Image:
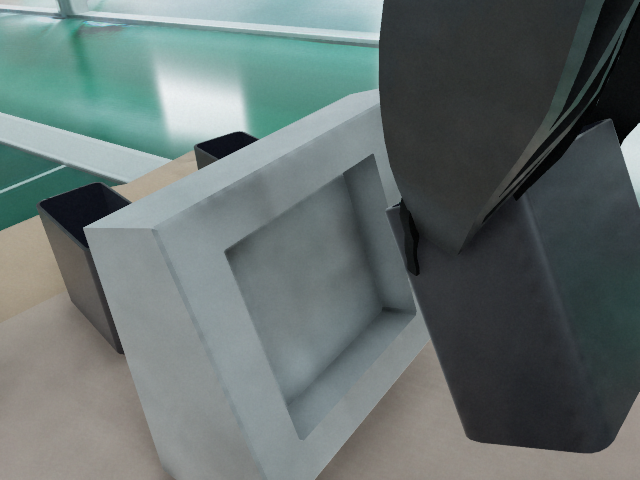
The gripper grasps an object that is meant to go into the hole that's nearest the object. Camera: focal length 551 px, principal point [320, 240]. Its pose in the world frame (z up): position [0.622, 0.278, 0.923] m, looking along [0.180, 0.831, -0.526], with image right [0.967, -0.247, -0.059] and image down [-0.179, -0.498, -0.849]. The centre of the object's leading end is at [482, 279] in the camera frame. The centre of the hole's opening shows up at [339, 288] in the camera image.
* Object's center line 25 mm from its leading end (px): [593, 264]
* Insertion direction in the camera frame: [-0.74, -0.02, 0.67]
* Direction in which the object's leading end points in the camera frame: [-0.67, 0.18, 0.73]
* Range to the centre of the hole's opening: 14.9 cm
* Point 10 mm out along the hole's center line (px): [369, 291]
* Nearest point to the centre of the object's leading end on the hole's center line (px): [470, 301]
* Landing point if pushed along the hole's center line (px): [353, 270]

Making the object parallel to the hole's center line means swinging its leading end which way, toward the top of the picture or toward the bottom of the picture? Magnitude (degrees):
Up, 11 deg

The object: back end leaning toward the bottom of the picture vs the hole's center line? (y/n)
No

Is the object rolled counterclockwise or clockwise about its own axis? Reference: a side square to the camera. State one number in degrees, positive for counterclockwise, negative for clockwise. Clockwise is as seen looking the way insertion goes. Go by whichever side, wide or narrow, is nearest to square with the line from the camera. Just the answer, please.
+17

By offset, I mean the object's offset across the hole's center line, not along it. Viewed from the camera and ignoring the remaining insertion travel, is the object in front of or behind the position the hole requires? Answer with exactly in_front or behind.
behind

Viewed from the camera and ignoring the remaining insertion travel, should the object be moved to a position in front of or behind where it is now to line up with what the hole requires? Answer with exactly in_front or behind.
in_front

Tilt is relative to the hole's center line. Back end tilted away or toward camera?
toward

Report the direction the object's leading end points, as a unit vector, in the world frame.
[-0.54, 0.68, -0.49]

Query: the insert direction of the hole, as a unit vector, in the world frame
[-0.59, 0.75, -0.29]

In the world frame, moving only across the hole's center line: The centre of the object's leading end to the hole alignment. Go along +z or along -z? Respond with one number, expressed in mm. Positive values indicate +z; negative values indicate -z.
-1.5

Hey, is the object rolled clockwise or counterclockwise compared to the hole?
Clockwise

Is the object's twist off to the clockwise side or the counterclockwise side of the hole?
clockwise

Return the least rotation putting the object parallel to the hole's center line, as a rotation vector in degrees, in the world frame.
[10, 8, 0]
